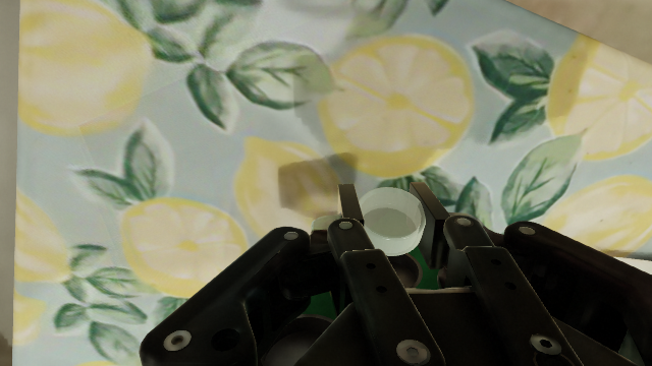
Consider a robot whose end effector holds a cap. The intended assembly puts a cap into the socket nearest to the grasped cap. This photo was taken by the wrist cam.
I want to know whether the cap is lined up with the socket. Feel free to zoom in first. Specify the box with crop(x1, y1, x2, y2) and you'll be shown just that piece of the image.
crop(310, 160, 480, 330)
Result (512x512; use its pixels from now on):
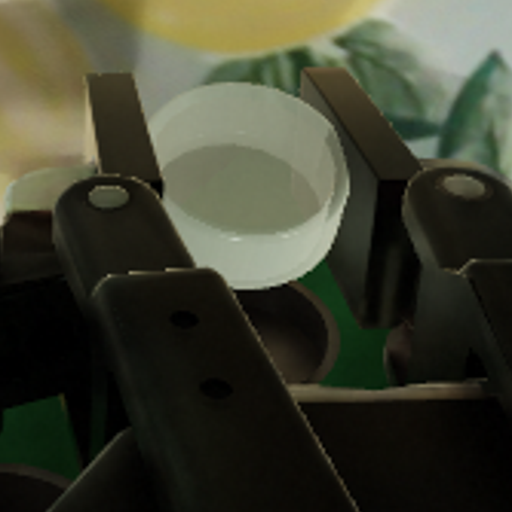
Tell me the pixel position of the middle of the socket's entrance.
(223, 326)
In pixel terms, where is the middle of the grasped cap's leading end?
(234, 209)
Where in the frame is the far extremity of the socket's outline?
(227, 265)
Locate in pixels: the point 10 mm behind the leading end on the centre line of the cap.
(243, 162)
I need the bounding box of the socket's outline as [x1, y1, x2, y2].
[121, 265, 328, 398]
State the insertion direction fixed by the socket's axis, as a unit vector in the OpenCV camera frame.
[0.02, 0.90, 0.44]
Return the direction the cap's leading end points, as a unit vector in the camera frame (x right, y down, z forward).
[0.00, 0.71, 0.70]
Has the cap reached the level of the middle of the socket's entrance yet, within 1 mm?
no
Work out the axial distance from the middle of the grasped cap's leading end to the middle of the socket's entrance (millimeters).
23 mm
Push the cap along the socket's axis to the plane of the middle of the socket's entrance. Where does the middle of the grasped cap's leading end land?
(226, 339)
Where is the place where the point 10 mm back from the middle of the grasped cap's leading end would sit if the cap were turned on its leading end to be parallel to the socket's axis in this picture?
(238, 147)
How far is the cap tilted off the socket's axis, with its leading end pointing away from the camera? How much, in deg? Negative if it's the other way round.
18
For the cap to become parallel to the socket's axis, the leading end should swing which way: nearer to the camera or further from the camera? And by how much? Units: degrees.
nearer, 18 deg
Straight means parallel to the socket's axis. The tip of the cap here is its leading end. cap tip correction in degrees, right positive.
4
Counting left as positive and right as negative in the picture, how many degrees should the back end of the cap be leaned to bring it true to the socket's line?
4°
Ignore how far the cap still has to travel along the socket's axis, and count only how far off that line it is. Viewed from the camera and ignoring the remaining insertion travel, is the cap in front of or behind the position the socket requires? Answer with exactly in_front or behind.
in_front
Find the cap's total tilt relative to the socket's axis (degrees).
18 deg
